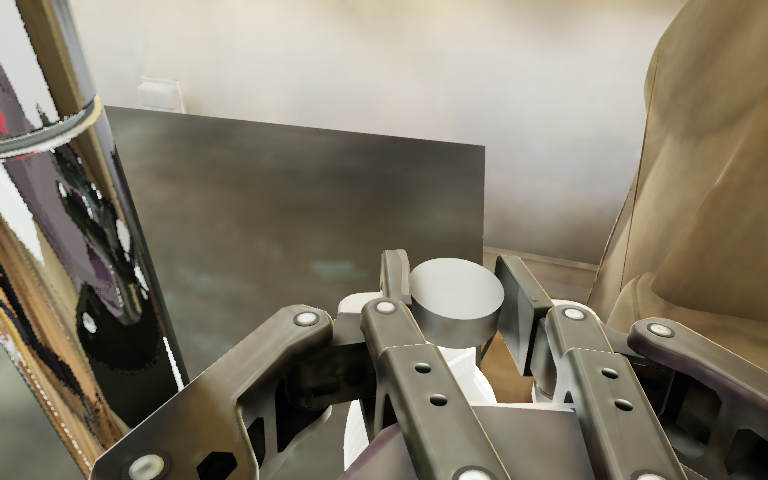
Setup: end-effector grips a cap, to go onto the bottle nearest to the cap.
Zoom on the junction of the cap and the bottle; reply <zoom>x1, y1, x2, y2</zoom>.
<zoom>380, 230, 540, 390</zoom>
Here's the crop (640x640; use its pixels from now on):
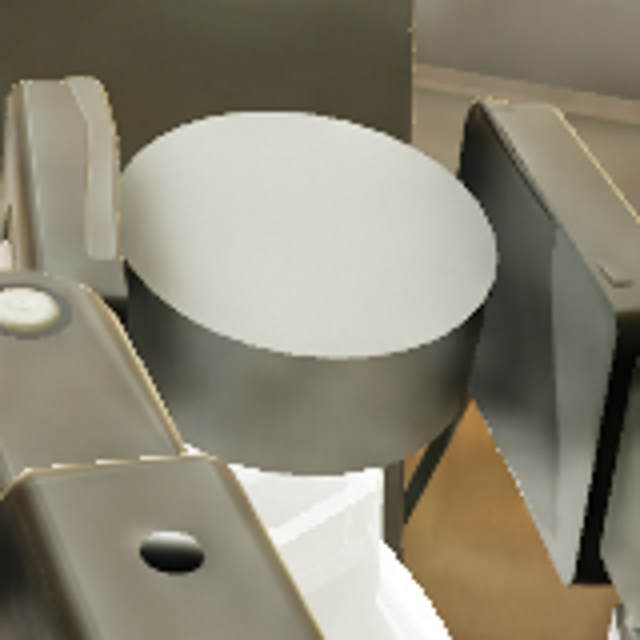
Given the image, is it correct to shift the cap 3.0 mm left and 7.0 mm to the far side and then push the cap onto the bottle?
No. That move goes the wrong way. Tilt the cap's top 4.4° to the near side, pivoting on its bottom. Move the cap 3.0 mm left and 7.0 mm to the near side. Then push it straight on.
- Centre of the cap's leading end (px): [282, 341]
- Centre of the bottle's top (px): [231, 419]
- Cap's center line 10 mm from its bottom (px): [299, 244]
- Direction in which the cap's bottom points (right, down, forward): [-0.06, 0.83, 0.56]
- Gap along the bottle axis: 2.4 mm
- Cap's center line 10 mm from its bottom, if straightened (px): [296, 251]
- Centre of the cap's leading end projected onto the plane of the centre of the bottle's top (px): [278, 361]
